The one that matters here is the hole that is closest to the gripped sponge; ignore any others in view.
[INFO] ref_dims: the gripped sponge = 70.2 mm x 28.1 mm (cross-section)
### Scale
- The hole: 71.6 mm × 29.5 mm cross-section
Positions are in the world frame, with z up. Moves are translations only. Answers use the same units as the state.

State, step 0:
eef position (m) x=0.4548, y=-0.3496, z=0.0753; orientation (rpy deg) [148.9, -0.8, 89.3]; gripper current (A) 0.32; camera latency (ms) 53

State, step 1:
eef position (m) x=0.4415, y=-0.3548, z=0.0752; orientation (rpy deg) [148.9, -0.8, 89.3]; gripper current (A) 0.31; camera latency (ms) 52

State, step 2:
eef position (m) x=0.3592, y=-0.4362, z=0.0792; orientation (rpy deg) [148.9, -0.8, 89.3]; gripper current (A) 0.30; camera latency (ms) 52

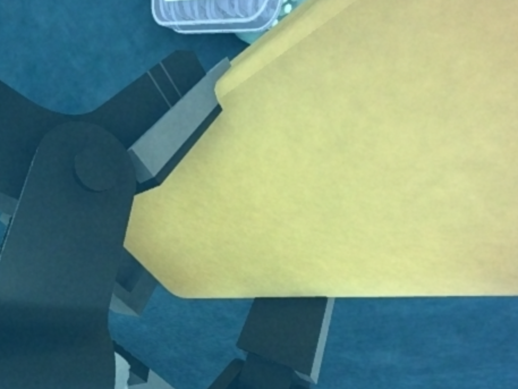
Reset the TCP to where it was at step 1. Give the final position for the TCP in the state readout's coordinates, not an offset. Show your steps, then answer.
Now at x=0.3592, y=-0.4362, z=0.0792
Move by x=0.0823, y=0.0814, z=-0.0040
x: 0.3592 + 0.0823 = 0.4415
y: -0.4362 + 0.0814 = -0.3548
z: 0.0792 - 0.0040 = 0.0752
So: x=0.4415, y=-0.3548, z=0.0752

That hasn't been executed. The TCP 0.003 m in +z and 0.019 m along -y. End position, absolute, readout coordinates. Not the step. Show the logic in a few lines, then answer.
Now at x=0.3592, y=-0.4362, z=0.0792
Move by x=0.0000, y=-0.0190, z=0.0030
x: 0.3592 + 0.0000 = 0.3592
y: -0.4362 - 0.0190 = -0.4552
z: 0.0792 + 0.0030 = 0.0822
So: x=0.3592, y=-0.4552, z=0.0822
